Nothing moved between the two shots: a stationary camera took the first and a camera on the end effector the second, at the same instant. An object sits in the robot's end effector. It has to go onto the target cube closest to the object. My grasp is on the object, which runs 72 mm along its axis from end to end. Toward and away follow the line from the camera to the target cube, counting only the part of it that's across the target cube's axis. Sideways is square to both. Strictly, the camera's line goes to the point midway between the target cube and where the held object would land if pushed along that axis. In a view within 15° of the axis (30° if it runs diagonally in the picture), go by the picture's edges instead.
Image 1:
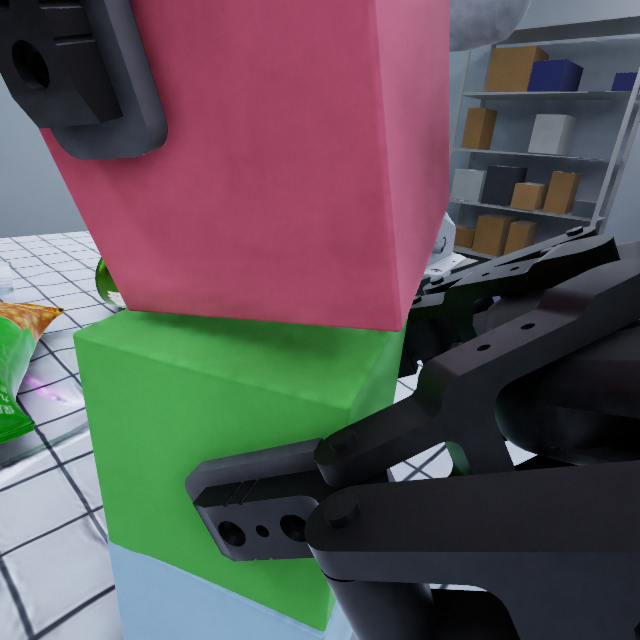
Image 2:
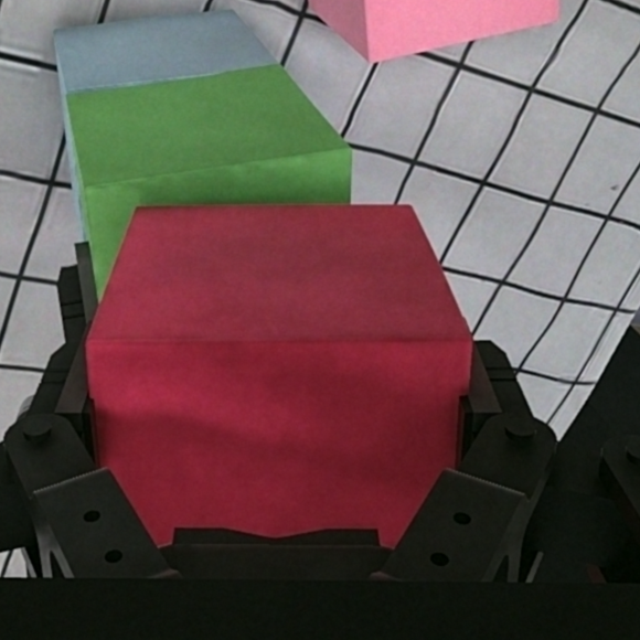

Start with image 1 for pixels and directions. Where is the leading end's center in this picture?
(305, 251)

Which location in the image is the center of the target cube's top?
(270, 310)

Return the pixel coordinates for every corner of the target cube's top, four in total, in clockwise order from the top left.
(67, 331), (231, 263), (412, 295), (350, 407)

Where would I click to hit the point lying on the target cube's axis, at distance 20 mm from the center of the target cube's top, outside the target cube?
(271, 241)

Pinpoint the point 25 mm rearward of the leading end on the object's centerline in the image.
(286, 161)

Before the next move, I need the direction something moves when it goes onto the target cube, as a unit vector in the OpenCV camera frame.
[-0.07, 0.92, 0.39]

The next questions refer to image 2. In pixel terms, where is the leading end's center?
(273, 327)

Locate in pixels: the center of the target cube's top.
(228, 279)

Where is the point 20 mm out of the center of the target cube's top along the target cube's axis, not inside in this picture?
(246, 320)

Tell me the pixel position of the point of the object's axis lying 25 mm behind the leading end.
(274, 376)

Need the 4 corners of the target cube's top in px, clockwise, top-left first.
(82, 187), (354, 147), (350, 355), (112, 399)

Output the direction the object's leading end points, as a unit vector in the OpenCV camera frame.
[0.05, -0.34, 0.94]

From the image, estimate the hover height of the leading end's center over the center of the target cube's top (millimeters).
16

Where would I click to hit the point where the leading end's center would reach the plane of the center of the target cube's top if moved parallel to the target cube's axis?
(258, 294)

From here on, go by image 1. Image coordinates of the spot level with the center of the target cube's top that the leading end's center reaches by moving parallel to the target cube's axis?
(302, 305)

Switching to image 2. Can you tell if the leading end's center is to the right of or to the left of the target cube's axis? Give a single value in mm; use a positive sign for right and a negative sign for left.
6

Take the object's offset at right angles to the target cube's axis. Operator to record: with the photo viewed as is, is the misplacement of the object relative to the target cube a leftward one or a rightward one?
Rightward

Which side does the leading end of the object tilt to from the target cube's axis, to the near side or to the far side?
far side

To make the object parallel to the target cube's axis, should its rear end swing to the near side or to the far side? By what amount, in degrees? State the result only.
14 degrees to the far side

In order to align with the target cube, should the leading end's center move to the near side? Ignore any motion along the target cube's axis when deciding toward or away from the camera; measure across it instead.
yes

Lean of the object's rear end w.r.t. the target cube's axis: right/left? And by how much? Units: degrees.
11 degrees left

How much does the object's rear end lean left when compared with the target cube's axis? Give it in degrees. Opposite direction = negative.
11

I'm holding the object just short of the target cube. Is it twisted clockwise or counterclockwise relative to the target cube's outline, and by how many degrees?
Clockwise, 2 degrees.

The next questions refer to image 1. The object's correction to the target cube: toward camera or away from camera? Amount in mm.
Toward camera, 5 mm.

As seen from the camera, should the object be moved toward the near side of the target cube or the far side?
near
